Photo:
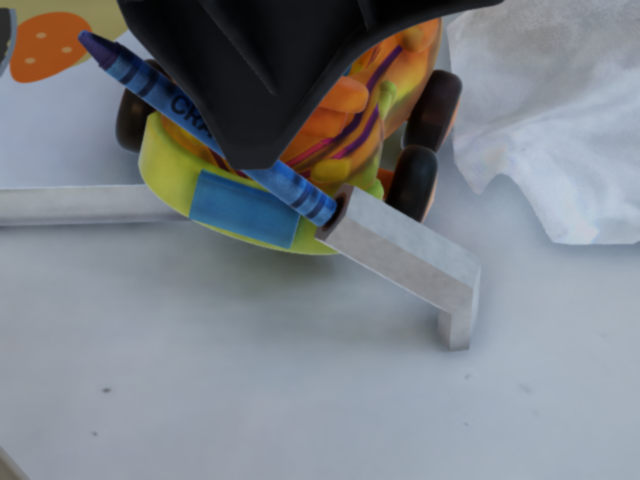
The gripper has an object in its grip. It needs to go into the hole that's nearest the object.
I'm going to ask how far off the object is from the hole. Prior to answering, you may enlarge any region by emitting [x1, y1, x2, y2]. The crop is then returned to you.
[240, 150, 390, 300]
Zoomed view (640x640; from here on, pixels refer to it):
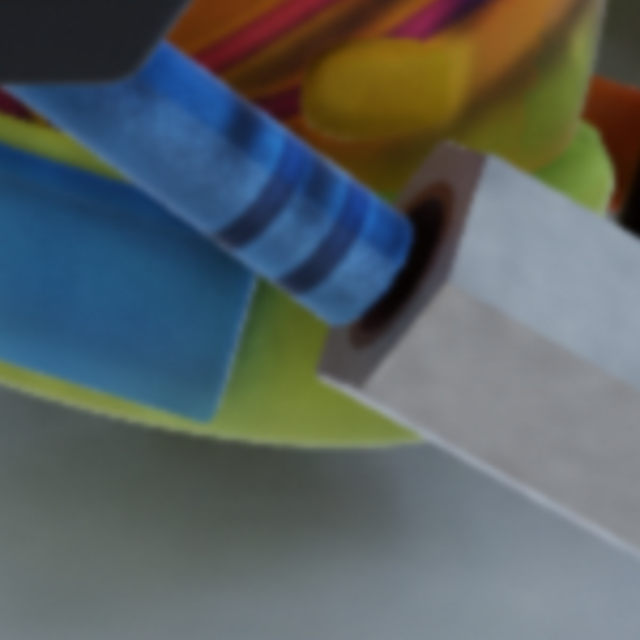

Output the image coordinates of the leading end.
(371, 273)

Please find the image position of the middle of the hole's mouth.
(400, 264)

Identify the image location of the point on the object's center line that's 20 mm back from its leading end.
(142, 106)

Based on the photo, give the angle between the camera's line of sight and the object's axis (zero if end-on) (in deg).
68°

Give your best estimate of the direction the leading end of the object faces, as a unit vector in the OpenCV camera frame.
[0.75, 0.54, 0.38]

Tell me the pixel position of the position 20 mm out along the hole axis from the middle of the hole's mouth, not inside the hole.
(147, 121)

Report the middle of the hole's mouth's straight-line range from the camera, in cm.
56.2 cm

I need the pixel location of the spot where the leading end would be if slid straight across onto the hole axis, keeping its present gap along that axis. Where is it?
(380, 253)

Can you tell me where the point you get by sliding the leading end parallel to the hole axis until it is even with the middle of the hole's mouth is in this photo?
(391, 285)

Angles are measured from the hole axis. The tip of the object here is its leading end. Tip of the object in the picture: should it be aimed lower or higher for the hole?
higher

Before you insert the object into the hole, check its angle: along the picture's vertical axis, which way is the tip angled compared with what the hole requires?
Down

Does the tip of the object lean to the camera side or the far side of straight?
It leans to the far side, by 4°.
